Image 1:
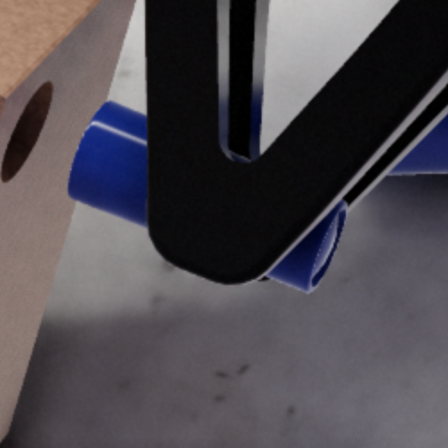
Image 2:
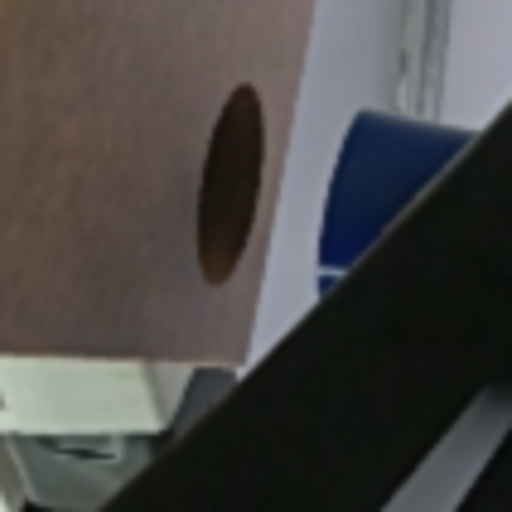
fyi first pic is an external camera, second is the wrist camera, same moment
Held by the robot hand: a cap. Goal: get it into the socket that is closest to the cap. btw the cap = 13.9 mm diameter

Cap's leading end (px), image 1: (90, 149)
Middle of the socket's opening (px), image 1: (27, 131)
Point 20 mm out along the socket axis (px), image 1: (163, 194)
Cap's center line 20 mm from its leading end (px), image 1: (229, 206)
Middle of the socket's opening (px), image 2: (233, 185)
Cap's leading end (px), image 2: (345, 206)
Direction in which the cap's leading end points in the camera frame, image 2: [-0.98, -0.19, 0.06]
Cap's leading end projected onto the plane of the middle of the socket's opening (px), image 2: (225, 188)
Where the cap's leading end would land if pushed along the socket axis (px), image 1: (33, 122)
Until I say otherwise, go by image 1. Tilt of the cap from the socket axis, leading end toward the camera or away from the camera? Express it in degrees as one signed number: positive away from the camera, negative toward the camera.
2
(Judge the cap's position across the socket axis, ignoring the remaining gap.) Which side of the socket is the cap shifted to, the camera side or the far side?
The far side, 1.2 mm.
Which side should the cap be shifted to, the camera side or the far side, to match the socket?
The camera side, 1.2 mm.
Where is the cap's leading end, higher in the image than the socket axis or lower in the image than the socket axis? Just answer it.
Higher
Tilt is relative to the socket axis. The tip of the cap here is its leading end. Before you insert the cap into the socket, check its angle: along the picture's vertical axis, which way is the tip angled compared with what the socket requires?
Down
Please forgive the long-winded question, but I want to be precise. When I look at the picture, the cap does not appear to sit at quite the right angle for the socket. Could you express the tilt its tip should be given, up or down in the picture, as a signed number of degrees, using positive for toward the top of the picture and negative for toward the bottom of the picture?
+2°
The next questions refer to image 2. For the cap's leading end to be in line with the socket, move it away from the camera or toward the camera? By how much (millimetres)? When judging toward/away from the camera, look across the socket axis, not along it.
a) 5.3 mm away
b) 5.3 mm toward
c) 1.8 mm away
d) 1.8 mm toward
c
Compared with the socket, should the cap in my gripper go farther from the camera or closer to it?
It should go farther from the camera.
